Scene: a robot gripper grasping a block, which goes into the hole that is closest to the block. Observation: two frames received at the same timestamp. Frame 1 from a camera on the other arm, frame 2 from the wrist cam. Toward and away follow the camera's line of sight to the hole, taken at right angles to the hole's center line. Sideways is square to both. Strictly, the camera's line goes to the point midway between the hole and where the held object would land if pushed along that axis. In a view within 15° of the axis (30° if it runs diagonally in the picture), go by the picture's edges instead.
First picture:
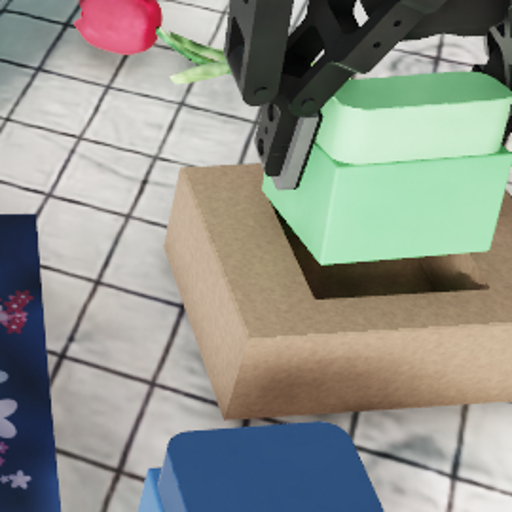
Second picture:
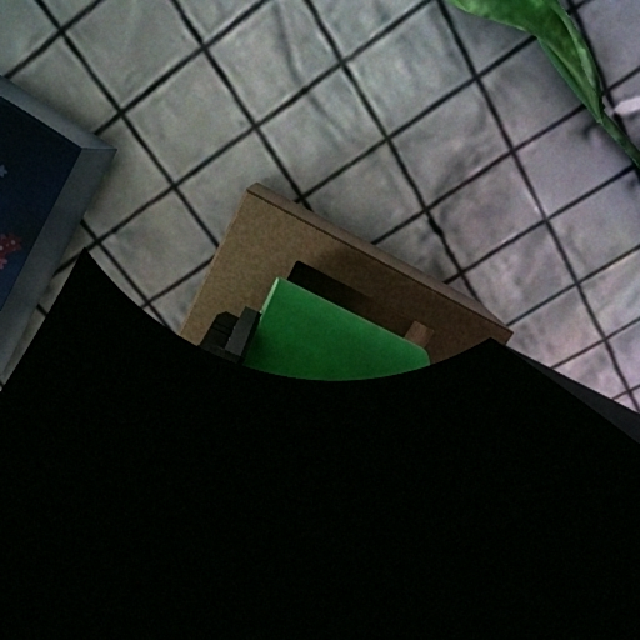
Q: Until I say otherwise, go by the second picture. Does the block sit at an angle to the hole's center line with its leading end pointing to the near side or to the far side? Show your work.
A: If it were straight, the block would be seen about 26° from end-on
It's seen about 15° from end-on
Its tail end leans 26 - 15 = 11° to the near side, so its leading end points to the far side
Final answer: Far side
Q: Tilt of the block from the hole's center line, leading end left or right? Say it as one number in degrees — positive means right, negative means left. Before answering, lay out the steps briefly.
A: Leading end at (312, 377)
10 mm back along its center line: (314, 383)
If it were straight, that would be at (312, 388)
The difference has a component of 2.6 px right
At about 2.54 px/mm, that's 2.6 / 2.54 = 1.0 mm
Its tail end leans asin(1.0 / 10) = 6° that way, so its leading end points left
Final answer: -6
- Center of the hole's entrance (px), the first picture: (371, 235)
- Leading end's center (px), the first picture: (369, 219)
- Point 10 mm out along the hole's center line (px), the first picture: (378, 215)
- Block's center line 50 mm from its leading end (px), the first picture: (393, 92)
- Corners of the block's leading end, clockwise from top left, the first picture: (261, 190), (413, 177), (490, 251), (320, 265)
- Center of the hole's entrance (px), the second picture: (330, 361)
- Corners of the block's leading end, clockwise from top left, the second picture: (277, 275), (411, 342), (344, 472), (210, 413)
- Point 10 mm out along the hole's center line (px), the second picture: (331, 371)
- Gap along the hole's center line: 12.8 mm
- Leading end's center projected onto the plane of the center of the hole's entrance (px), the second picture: (312, 364)
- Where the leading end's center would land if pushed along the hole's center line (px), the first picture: (360, 244)
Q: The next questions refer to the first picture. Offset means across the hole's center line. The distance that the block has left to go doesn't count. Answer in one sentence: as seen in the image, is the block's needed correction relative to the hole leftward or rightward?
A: Its needed correction is rightward.
